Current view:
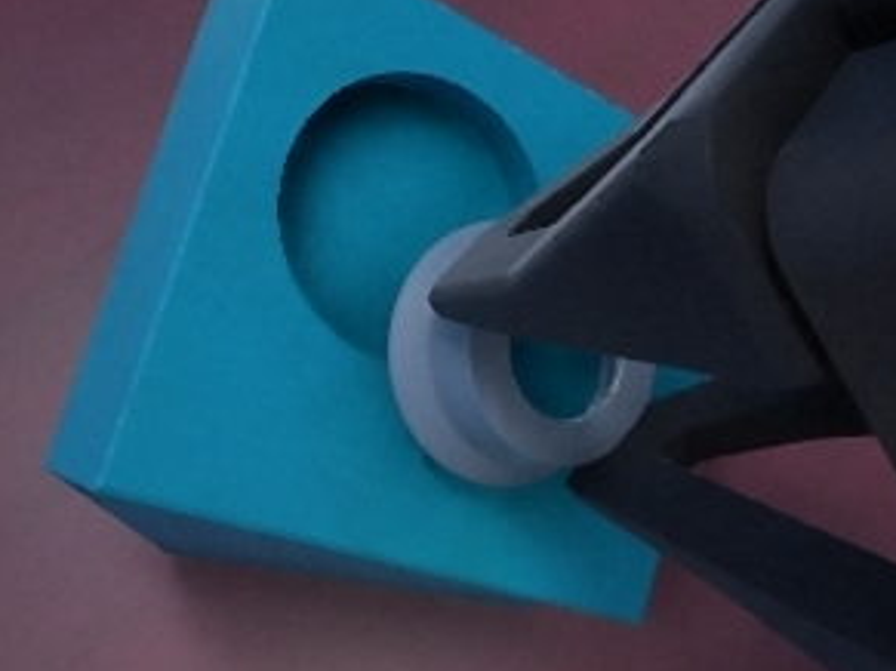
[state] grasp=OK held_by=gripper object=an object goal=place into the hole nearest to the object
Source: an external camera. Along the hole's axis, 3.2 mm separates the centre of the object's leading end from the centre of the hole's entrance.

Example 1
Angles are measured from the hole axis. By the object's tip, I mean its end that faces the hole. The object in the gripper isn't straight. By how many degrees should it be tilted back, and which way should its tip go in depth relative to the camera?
2°, tip away from the camera
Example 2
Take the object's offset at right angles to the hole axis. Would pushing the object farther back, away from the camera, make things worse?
Yes
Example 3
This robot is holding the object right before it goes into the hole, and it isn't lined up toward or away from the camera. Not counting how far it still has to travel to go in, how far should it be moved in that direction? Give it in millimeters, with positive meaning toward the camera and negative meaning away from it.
+10 mm
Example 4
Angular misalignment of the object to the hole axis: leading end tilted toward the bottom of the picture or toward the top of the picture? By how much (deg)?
down, 2°
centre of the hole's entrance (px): [421, 220]
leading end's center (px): [506, 353]
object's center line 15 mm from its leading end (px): [568, 351]
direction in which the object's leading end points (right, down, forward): [-0.63, 0.00, 0.78]
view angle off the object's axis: 33°
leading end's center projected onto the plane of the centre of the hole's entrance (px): [495, 353]
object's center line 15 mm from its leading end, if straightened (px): [564, 355]
